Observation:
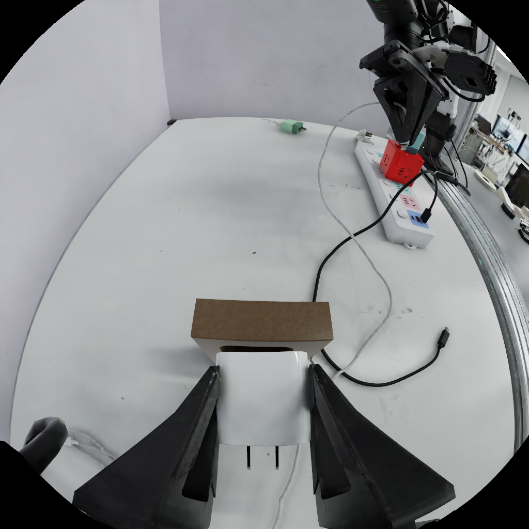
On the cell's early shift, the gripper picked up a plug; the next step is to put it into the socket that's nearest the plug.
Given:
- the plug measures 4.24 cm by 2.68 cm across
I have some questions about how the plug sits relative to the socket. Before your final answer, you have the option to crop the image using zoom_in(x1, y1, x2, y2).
zoom_in(130, 249, 410, 529)
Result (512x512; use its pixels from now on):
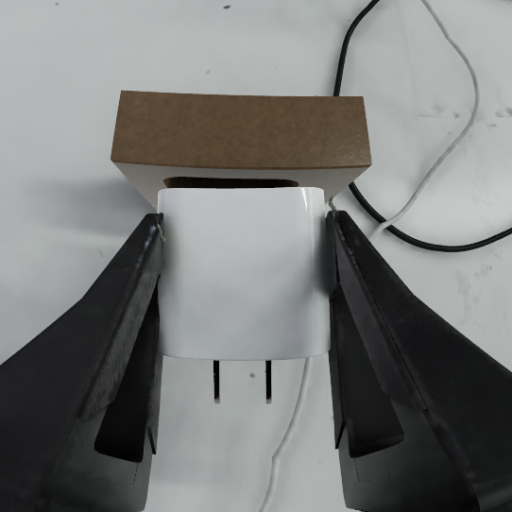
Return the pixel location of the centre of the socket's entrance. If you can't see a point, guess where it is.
[230, 188]
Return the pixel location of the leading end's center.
[241, 196]
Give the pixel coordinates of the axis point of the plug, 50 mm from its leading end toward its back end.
[242, 376]
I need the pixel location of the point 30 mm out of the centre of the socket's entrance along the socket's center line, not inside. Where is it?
[229, 278]
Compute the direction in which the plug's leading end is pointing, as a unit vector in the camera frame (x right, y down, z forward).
[-0.01, -0.85, 0.53]
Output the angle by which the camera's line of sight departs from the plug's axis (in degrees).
82°
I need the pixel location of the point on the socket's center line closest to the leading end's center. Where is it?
[230, 210]
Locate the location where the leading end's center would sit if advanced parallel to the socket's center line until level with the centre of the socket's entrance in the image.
[241, 169]
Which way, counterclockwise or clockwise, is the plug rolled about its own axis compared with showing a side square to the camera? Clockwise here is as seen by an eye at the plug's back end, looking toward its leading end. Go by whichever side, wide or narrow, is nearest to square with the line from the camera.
Counterclockwise
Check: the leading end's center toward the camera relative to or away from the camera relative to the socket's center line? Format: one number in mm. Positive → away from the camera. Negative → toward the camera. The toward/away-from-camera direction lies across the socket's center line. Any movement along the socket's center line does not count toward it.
-24.0
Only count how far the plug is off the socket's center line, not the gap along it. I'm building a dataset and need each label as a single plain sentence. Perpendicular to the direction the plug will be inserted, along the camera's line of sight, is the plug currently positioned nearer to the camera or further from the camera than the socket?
It is positioned nearer to the camera.
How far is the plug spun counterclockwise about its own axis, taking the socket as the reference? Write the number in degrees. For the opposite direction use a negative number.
4
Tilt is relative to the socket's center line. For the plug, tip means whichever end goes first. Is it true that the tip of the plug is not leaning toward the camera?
No
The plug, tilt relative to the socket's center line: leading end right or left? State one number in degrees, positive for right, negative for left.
-1
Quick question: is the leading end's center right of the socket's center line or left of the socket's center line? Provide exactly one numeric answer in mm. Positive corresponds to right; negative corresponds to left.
3.1
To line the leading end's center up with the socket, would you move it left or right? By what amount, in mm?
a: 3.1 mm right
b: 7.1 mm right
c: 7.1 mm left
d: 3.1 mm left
d
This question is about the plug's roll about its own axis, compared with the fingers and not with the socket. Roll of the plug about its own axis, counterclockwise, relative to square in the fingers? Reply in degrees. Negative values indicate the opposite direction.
2
